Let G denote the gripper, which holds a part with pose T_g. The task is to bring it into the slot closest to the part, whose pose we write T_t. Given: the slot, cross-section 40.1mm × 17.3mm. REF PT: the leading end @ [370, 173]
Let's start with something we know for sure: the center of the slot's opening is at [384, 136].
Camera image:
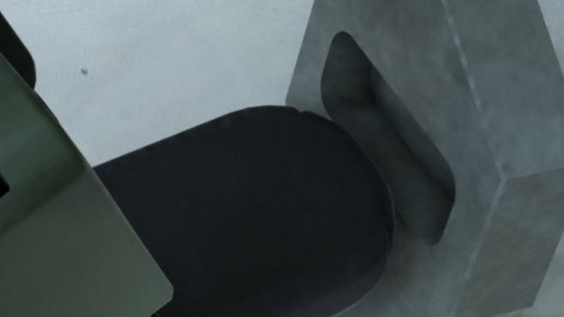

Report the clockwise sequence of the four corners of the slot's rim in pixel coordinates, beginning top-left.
[338, 18], [462, 181], [433, 259], [314, 96]
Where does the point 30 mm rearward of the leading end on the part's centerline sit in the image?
[208, 242]
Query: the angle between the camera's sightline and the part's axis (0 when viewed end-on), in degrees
67 degrees
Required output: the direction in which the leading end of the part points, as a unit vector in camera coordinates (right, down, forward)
[0.86, -0.34, 0.37]
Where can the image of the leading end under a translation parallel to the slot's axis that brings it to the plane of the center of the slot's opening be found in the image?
[380, 171]
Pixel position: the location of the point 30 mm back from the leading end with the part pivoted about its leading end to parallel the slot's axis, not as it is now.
[208, 207]
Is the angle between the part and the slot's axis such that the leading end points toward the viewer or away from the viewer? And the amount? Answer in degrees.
Toward, 8 degrees
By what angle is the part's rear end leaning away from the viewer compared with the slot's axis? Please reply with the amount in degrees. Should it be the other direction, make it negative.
8
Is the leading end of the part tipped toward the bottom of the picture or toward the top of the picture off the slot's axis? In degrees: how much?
Up, 10 degrees
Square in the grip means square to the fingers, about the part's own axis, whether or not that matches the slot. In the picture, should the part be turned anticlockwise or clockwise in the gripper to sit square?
anticlockwise
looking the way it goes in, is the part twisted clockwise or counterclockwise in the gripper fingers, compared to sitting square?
clockwise
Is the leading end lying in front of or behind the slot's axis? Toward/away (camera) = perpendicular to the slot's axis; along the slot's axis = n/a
Behind
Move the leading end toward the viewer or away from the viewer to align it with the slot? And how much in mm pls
Toward, 3.5 mm
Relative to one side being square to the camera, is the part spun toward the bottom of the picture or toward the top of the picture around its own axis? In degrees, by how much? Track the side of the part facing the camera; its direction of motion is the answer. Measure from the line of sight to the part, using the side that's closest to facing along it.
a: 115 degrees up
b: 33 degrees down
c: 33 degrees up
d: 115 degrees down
c
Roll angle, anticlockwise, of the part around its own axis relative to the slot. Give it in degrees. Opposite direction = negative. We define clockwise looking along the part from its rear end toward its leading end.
-3
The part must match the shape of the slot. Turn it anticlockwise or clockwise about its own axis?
Anticlockwise
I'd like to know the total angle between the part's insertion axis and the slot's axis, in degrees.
13 degrees
